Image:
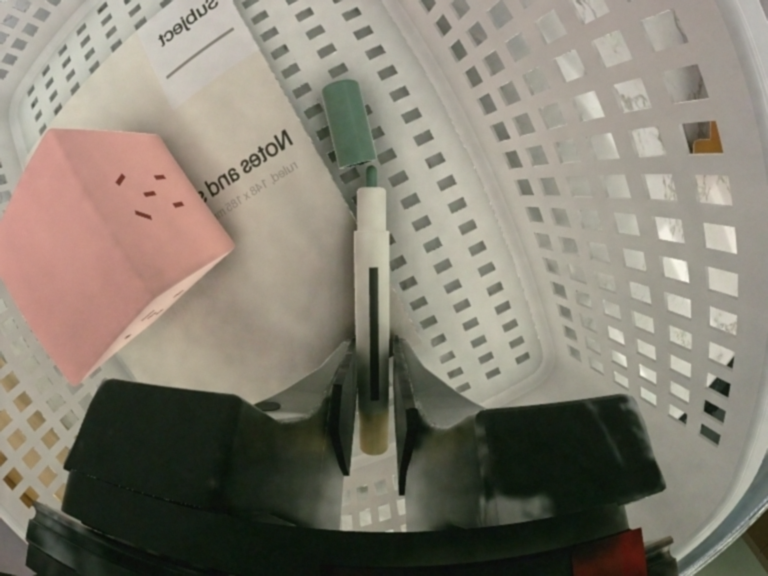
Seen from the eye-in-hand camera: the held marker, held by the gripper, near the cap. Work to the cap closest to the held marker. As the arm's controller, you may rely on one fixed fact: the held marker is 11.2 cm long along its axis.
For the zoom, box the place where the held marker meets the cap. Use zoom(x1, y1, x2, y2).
zoom(310, 120, 440, 250)
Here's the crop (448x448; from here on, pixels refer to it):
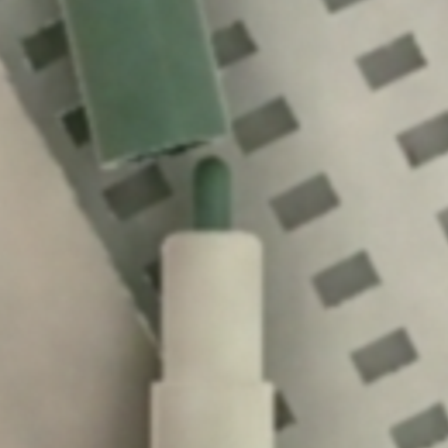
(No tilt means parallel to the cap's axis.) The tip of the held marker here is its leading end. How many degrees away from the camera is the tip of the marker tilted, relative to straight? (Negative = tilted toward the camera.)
5°
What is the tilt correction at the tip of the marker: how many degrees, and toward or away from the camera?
5° toward the camera
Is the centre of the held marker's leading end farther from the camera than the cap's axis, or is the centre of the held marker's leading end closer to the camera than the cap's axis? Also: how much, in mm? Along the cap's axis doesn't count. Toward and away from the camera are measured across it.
Unclear from this view: probably between 15.0 mm closer and 4.0 mm farther. I'd look again from closer, or from another side.
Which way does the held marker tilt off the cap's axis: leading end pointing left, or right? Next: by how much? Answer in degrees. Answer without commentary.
Right, 13°
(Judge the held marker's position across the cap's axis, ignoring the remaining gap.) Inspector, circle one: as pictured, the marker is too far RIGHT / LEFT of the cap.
Right
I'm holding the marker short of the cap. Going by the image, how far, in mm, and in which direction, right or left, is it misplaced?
4.4 mm, right
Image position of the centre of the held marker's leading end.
(212, 156)
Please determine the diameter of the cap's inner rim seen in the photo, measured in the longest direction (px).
101 px
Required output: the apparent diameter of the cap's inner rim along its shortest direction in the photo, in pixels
8 px
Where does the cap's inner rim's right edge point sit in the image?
(215, 140)
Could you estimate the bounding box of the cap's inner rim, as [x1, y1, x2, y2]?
[117, 139, 215, 164]
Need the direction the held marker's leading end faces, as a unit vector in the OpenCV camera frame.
[0.00, -0.98, -0.19]
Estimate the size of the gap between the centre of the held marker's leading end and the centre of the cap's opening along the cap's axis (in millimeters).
1.6 mm
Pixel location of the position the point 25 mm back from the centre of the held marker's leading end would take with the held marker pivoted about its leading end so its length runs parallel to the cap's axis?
(267, 393)
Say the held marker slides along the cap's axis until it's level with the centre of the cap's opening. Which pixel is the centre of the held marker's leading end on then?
(208, 141)
